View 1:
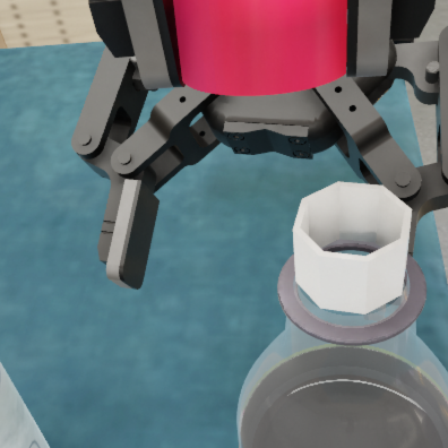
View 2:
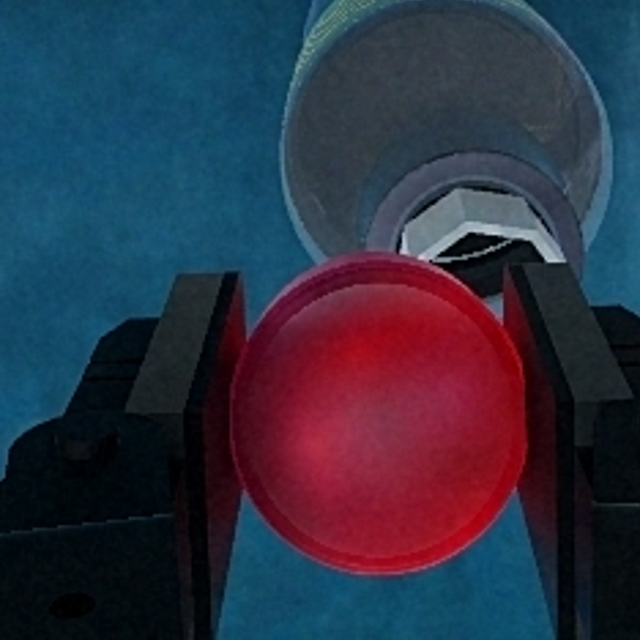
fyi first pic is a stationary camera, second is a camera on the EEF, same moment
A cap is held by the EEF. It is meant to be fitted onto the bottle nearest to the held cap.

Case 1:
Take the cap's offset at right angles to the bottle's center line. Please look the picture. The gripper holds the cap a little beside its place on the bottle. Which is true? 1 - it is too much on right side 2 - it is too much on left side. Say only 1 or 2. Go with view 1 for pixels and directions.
2
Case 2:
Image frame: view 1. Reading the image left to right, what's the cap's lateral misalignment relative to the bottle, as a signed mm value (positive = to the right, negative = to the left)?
-15.7 mm
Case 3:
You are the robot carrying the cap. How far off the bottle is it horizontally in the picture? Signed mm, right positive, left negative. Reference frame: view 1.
-15.7 mm
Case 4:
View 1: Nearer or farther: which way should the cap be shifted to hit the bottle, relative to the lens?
Nearer
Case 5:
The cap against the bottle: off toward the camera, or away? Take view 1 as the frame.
away
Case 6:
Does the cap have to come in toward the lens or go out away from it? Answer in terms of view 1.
in
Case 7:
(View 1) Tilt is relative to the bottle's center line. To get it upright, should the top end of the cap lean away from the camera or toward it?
toward
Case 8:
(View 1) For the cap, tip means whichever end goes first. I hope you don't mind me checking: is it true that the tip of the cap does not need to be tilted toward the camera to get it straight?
Yes
